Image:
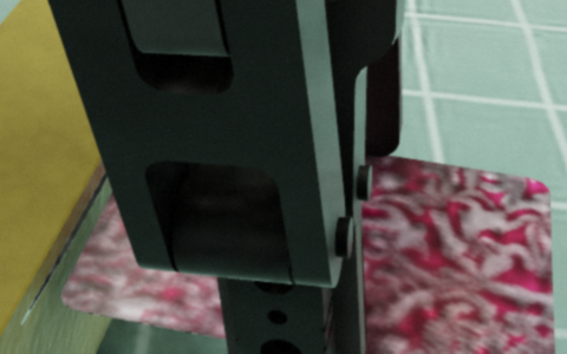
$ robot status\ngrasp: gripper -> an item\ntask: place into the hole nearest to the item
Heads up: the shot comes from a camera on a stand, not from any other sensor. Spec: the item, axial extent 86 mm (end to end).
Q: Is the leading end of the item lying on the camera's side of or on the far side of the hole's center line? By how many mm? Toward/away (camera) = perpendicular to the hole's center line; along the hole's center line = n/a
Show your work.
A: Leading end at [105, 203], hole at [90, 204]
Gap along the axis ≈ 2.2 mm
Pushed straight in, it lands at [95, 200]
Its miss has a component of 4.3 px away from the camera
Scale that way ≈ 1.29 px/mm
Offset = 4.3 / 1.29 = 3.3 mm
Answer: 3.3 mm to the far side

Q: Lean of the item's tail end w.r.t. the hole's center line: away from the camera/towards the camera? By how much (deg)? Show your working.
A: If it were straight, the item would be seen about 76° from end-on
It's seen about 74° from end-on
Its tail end leans 76 - 74 = 2° towards the camera, so its leading end points away from the camera
Answer: 2° towards

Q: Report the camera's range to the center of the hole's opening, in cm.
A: 20.6 cm

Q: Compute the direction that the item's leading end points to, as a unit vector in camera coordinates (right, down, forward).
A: [-0.97, -0.14, 0.18]

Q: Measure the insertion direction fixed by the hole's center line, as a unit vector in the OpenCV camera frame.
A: [-0.96, -0.21, 0.16]
